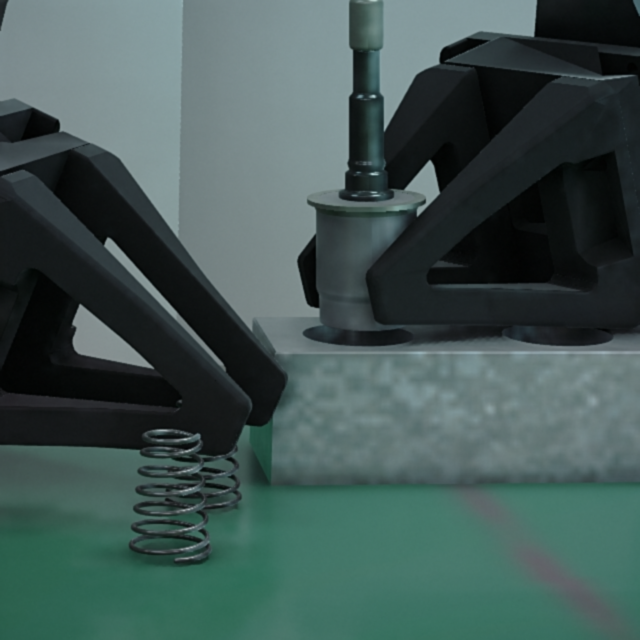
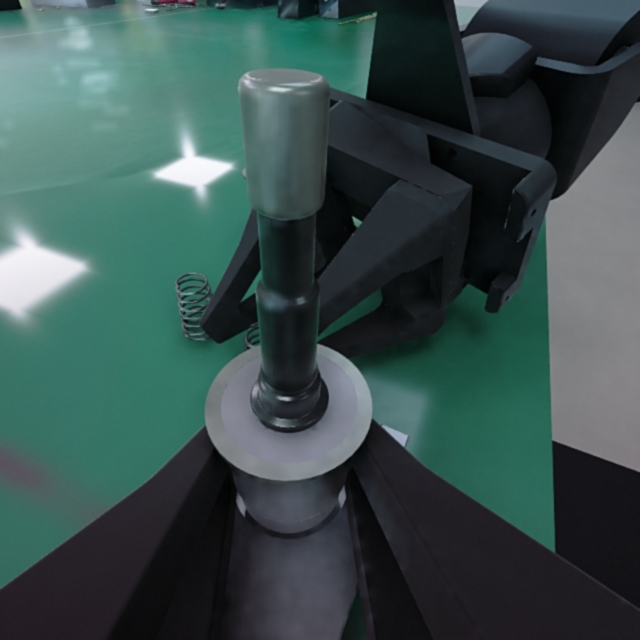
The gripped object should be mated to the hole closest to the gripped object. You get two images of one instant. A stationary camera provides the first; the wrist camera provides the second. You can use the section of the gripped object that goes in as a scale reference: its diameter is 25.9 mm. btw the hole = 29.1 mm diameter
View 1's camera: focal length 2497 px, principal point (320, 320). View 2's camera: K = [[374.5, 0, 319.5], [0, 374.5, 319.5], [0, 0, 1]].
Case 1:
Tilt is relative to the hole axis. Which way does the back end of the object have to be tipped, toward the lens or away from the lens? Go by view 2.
Toward the lens

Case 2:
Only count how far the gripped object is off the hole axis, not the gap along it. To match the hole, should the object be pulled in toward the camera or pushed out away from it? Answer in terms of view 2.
Pushed out

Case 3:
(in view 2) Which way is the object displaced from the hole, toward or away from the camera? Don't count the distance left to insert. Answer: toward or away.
toward

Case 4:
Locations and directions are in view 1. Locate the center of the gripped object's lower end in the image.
(366, 321)

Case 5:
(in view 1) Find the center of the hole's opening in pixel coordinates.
(358, 334)

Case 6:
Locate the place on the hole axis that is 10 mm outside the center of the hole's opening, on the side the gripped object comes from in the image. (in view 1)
(359, 296)

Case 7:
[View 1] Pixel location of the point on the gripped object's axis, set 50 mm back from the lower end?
(366, 129)

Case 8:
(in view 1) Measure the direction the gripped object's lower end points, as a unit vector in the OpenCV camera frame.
[0.00, 0.98, 0.21]

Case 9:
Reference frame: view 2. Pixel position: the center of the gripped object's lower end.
(291, 479)

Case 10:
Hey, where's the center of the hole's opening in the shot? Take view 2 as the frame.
(291, 475)

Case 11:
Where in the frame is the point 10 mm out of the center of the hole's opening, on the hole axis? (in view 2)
(290, 456)

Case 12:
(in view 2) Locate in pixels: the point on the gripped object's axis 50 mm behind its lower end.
(288, 331)

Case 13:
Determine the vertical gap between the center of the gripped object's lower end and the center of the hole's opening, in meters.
0.0033 m

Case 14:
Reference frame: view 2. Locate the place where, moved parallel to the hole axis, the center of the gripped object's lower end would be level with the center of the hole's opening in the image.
(291, 484)

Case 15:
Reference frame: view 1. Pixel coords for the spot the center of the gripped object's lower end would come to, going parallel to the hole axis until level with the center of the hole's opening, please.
(365, 333)
